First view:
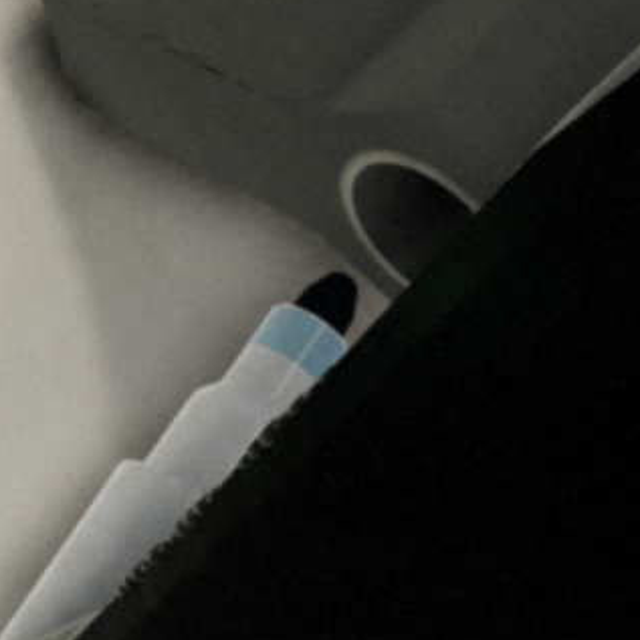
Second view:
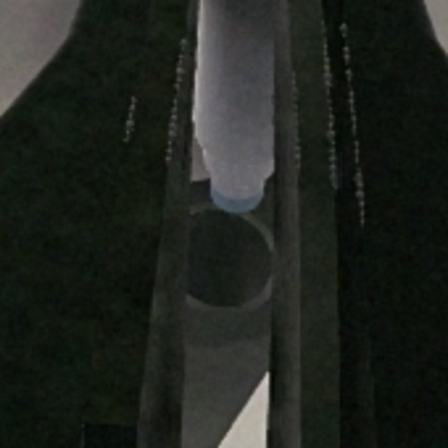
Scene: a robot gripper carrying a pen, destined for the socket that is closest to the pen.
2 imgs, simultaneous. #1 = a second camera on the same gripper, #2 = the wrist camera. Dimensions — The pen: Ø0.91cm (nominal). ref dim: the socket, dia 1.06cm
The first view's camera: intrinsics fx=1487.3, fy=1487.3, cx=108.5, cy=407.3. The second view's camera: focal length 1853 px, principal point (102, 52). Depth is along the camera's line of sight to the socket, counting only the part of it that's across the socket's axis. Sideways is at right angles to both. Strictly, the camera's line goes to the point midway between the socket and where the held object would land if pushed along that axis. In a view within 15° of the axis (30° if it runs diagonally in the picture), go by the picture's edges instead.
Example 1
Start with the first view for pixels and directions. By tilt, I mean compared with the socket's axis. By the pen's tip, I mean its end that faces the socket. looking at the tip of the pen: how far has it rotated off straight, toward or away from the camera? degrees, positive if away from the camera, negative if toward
-5°
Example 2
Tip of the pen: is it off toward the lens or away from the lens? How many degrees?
Toward the lens, 5°
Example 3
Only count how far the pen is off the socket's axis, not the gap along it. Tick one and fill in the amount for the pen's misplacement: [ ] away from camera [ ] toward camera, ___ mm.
Away from camera, 3.2 mm
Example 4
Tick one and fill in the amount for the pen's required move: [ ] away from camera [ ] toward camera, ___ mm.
Toward camera, 3.2 mm
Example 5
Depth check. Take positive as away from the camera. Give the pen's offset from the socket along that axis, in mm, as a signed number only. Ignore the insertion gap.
+3.2
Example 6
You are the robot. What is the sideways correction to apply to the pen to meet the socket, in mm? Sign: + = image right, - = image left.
+1.7 mm
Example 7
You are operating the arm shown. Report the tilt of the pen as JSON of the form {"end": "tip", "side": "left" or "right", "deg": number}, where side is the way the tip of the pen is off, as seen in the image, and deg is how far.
{"end": "tip", "side": "left", "deg": 9}
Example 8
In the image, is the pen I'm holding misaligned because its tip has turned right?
No
